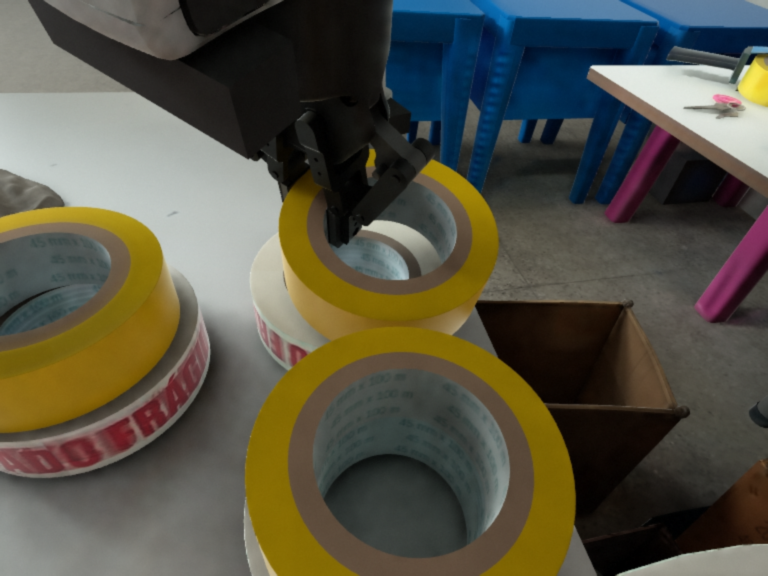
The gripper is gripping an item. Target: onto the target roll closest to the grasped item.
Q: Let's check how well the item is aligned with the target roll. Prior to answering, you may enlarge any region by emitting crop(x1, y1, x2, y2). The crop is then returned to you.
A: crop(70, 40, 520, 490)
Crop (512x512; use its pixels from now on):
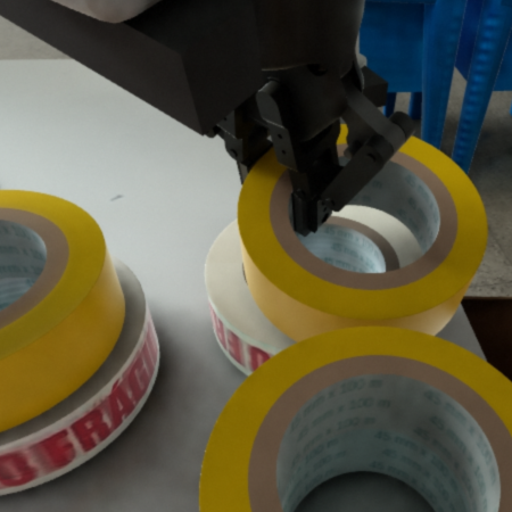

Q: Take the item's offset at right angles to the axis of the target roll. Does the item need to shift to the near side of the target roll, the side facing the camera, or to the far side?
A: far

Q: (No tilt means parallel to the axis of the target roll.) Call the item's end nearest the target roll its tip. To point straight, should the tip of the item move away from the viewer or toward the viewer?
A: toward
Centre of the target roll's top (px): [322, 262]
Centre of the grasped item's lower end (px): [356, 256]
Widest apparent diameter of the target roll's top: 231 px
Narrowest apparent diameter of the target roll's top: 157 px
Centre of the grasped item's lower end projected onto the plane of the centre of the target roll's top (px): [354, 276]
